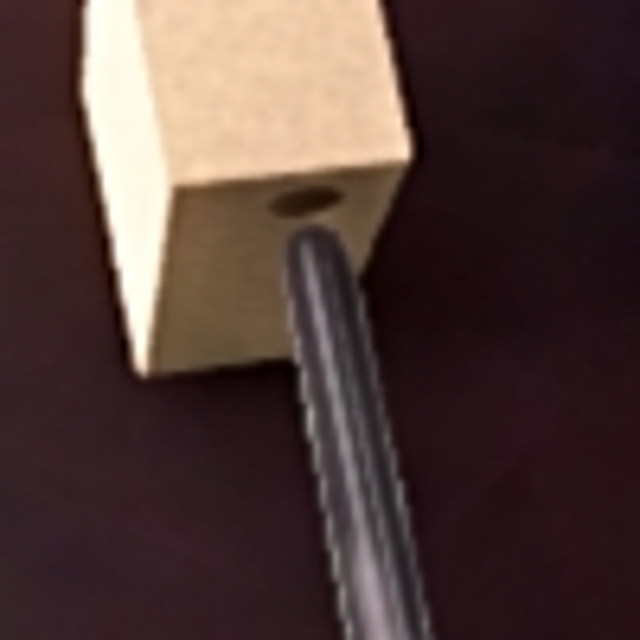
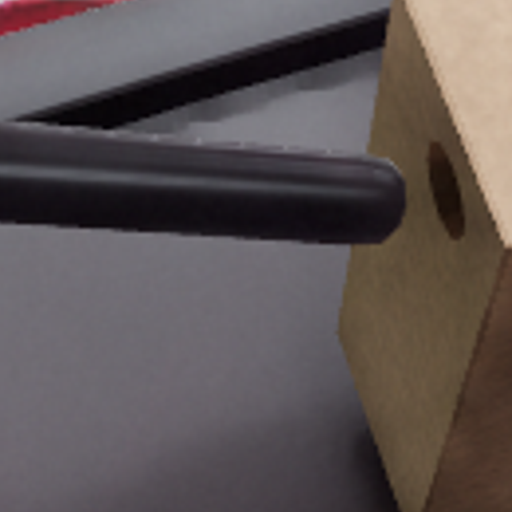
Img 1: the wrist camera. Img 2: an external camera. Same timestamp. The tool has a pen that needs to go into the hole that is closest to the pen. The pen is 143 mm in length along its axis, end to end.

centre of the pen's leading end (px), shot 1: x=313, y=244
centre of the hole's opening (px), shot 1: x=305, y=202
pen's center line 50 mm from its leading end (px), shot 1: x=374, y=561
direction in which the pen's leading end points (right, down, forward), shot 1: [-0.20, -0.82, 0.54]
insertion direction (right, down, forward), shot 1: [-0.21, -0.97, 0.14]
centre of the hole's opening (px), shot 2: x=445, y=191
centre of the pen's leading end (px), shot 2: x=386, y=201
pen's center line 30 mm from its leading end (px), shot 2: x=92, y=178
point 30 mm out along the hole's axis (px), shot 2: x=138, y=269
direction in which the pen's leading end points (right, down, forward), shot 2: [0.87, 0.06, 0.48]
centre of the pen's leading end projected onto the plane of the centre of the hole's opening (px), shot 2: x=445, y=186
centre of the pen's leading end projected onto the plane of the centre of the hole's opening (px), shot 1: x=304, y=200

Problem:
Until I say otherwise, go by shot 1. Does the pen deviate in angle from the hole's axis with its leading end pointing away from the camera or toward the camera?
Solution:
away

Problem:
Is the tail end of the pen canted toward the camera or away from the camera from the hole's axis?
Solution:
toward

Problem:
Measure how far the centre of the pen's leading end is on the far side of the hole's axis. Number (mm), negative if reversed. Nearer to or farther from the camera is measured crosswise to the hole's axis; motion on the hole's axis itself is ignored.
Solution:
-0.7

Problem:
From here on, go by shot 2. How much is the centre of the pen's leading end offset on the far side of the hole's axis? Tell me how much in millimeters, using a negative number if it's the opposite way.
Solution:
-0.5
